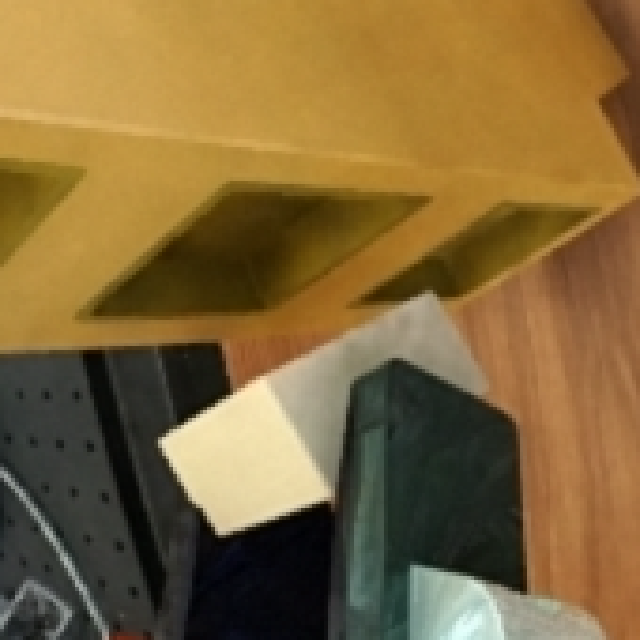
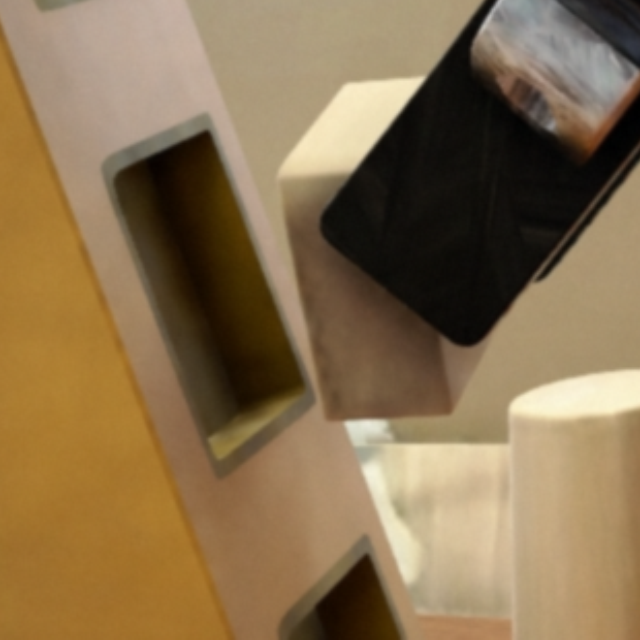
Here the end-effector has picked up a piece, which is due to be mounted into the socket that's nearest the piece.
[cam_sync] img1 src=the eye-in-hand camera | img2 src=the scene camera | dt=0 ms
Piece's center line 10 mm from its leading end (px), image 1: (329, 438)
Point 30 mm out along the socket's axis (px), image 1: (331, 480)
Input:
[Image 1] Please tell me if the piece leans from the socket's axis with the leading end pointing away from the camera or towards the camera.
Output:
Towards
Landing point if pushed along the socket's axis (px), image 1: (252, 262)
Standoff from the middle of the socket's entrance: 15 mm
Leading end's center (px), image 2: (332, 249)
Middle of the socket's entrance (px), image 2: (212, 288)
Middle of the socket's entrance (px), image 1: (252, 261)
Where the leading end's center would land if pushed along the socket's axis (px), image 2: (212, 290)
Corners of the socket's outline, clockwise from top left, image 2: (107, 174), (209, 128), (308, 391), (217, 462)
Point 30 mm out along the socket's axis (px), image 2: (455, 205)
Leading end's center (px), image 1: (289, 368)
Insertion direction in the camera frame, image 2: [-0.91, 0.31, 0.29]
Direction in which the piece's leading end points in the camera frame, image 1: [-0.49, -0.83, 0.26]
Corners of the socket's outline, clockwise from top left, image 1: (82, 317), (232, 190), (420, 203), (265, 310)
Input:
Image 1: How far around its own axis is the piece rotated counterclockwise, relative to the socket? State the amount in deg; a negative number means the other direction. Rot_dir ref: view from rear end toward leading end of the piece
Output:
+11
